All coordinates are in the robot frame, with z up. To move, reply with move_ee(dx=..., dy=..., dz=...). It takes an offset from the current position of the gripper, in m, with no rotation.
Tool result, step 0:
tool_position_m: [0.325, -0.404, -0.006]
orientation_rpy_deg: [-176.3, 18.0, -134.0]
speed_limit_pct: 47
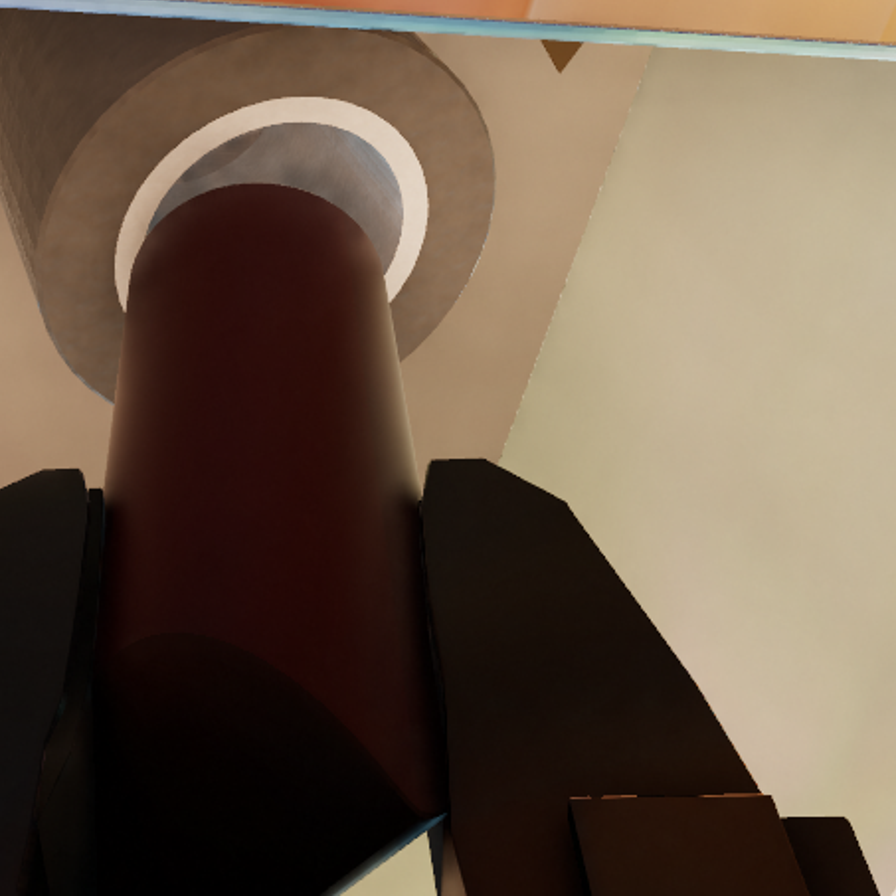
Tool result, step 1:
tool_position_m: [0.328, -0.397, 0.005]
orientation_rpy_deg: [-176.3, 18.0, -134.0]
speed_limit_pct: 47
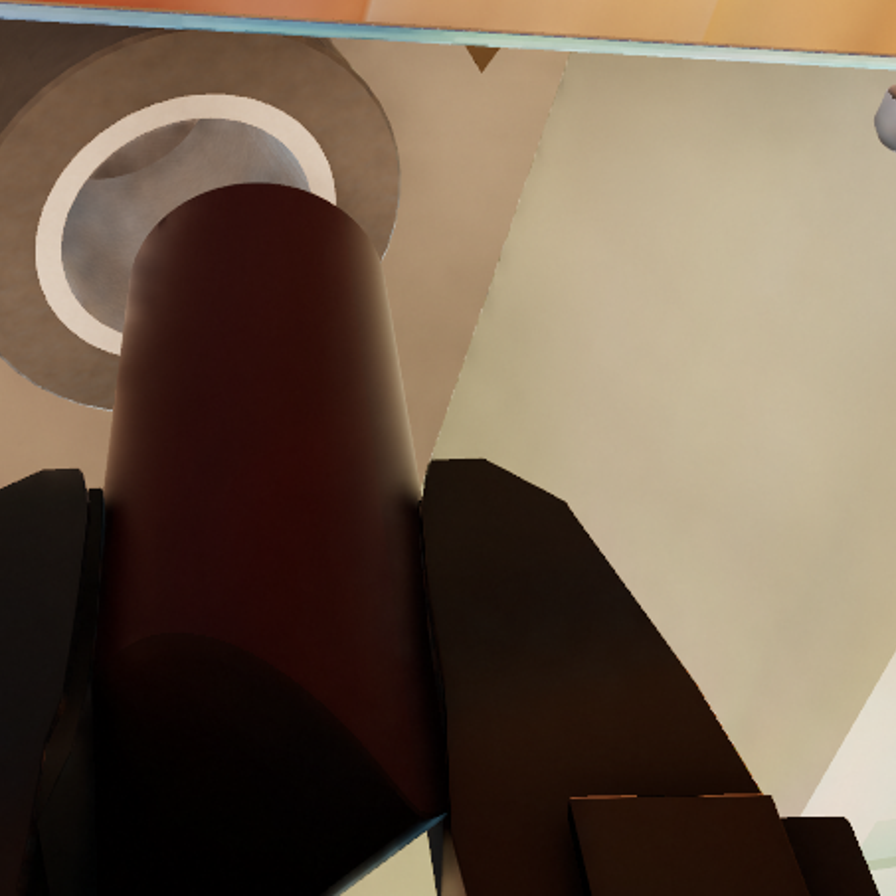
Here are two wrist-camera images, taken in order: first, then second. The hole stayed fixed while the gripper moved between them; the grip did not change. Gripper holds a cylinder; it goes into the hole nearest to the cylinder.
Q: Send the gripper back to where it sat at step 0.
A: move_ee(dx=-0.003, dy=-0.007, dz=-0.011)
